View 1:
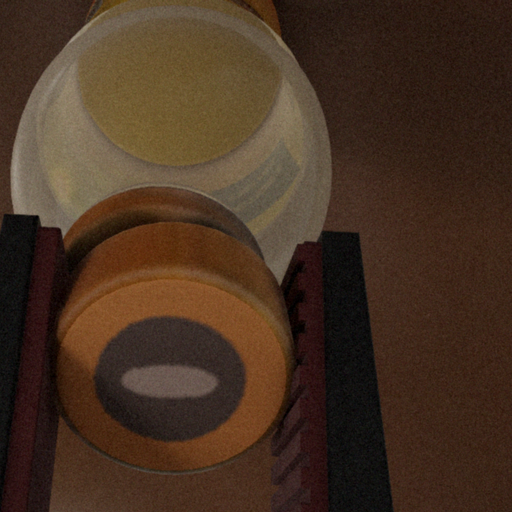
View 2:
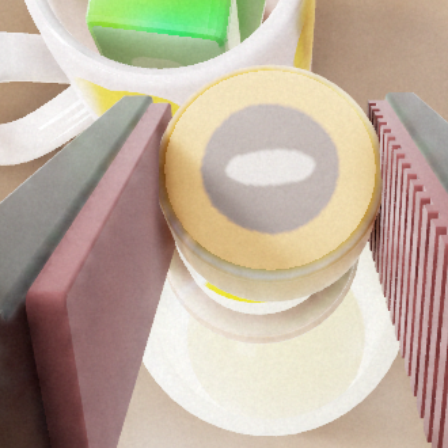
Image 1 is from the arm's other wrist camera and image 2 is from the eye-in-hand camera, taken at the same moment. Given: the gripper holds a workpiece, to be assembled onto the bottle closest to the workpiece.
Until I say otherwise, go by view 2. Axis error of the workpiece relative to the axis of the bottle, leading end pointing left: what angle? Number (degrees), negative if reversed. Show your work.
Leading end at (271, 200)
10 mm back along its center line: (270, 176)
If it were straight, that would be at (269, 179)
The difference has a component of 0.9 px right
At about 7.02 px/mm, that's 0.9 / 7.02 = 0.1 mm
Its tail end leans asin(0.1 / 10) = 1° that way, so its leading end points left
Answer: 1
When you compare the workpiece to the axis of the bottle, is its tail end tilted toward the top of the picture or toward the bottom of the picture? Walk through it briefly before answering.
Leading end at (271, 200)
10 mm back along its center line: (270, 176)
If it were straight, that would be at (269, 179)
The difference has a component of 2.9 px toward the top of the picture
At about 6.75 px/mm, that's 2.9 / 6.75 = 0.4 mm
Its tail end leans asin(0.4 / 10) = 2° that way, so its leading end points toward the bottom of the picture
Answer: Up
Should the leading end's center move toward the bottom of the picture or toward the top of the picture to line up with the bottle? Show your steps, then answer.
Leading end at (271, 200), bottle at (259, 237)
Gap along the axis ≈ 11.1 mm
Pushed straight on, it lands at (273, 219)
Its miss has a component of 18.7 px toward the top of the picture
Scale that way ≈ 5.74 px/mm
Offset = 18.7 / 5.74 = 3.3 mm
Answer: Down
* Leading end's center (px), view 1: (170, 327)
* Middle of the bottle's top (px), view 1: (156, 305)
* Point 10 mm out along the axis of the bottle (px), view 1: (153, 340)
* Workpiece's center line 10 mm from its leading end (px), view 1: (169, 365)
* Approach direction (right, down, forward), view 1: [0.11, -0.52, 0.84]
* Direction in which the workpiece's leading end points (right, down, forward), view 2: [-0.03, 0.20, 0.98]
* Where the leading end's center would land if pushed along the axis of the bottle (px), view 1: (173, 288)
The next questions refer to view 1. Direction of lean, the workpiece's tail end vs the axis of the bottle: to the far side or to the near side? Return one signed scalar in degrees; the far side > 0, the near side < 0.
-2
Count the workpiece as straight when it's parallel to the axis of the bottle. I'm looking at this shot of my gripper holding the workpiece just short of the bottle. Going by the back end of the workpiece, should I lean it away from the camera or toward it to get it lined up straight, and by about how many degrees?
Away from the camera, 2°
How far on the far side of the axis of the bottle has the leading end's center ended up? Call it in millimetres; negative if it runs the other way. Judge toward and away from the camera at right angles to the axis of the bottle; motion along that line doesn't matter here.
-3.2
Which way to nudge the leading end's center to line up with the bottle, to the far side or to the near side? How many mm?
Far side, 3.2 mm
